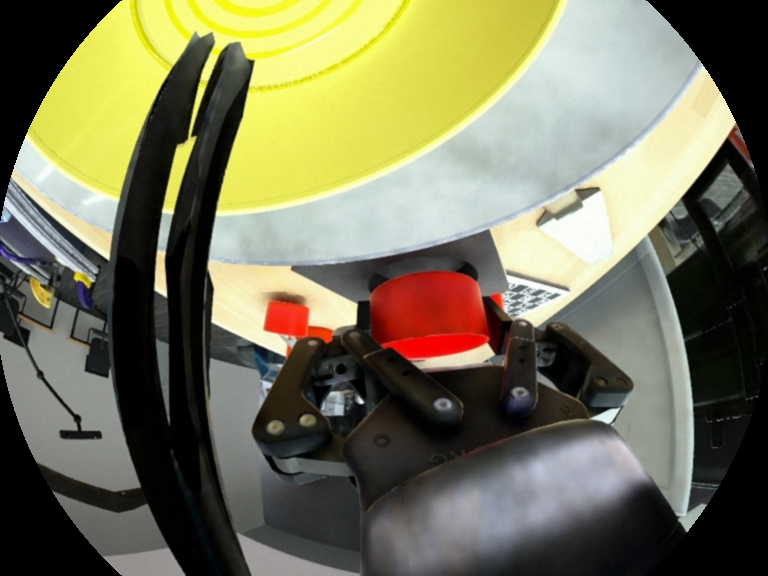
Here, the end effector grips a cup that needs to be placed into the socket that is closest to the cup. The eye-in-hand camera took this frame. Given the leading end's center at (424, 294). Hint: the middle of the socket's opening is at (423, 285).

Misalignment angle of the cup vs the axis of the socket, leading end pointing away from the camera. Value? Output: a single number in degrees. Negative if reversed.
-1
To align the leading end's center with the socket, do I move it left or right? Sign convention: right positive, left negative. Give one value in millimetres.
0
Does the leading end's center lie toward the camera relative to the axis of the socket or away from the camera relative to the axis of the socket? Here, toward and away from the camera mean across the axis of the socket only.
toward
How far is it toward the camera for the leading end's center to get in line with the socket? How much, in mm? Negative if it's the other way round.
-10
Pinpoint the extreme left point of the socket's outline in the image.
(368, 290)
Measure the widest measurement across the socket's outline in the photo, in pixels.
111 px
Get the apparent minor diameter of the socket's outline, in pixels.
48 px
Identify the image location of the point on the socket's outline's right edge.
(477, 279)
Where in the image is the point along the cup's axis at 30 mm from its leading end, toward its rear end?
(429, 340)
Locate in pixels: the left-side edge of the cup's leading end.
(371, 300)
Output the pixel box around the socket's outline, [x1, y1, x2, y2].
[367, 256, 478, 305]
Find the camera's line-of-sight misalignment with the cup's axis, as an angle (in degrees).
68°
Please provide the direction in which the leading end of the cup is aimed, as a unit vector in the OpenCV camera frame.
[-0.05, -0.91, 0.41]
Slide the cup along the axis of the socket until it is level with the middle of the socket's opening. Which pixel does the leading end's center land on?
(422, 278)
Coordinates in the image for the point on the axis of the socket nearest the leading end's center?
(424, 299)
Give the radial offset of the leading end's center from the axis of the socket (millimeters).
10 mm
